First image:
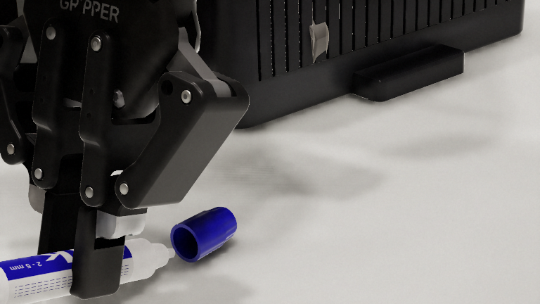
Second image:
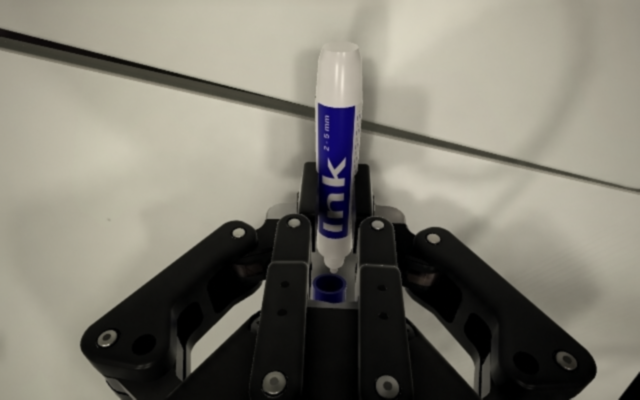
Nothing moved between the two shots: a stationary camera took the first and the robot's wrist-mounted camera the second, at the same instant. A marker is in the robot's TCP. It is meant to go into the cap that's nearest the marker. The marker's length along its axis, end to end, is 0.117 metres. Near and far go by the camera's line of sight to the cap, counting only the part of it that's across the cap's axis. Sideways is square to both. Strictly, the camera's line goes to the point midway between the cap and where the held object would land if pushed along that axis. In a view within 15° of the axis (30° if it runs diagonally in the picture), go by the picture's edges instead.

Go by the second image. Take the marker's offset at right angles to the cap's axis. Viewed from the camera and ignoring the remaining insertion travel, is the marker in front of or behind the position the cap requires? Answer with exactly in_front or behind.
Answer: behind

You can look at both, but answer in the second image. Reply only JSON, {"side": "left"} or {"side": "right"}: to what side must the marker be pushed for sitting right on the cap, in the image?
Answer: {"side": "left"}

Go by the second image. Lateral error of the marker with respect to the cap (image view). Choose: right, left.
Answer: Right

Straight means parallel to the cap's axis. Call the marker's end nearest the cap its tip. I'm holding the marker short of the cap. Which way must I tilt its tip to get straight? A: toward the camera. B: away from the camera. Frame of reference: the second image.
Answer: A

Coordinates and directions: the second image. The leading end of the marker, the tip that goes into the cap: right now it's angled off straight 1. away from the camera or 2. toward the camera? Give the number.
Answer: 1
